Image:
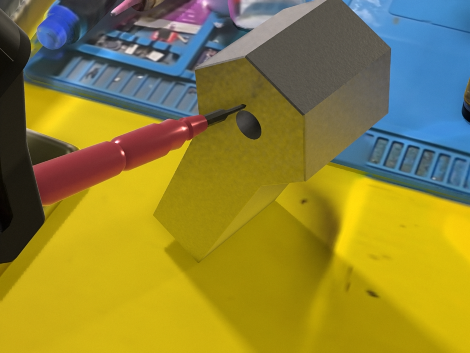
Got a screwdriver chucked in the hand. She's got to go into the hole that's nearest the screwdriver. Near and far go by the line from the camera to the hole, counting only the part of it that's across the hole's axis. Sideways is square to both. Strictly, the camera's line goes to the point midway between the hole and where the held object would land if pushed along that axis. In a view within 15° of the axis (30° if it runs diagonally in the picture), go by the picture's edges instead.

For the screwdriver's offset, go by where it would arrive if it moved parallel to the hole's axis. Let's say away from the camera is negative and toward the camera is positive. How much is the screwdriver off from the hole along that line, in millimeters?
+7.2 mm
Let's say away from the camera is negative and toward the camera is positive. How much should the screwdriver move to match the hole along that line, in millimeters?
-7.2 mm
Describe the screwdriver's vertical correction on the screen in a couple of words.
Move it down
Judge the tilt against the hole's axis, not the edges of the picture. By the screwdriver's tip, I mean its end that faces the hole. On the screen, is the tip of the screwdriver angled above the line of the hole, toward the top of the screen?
No
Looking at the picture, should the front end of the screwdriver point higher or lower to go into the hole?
higher
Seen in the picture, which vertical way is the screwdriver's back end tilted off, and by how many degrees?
Up, 10°
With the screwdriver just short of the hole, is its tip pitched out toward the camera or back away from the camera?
Back away from the camera
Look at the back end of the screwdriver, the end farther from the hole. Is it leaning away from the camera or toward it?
Toward it
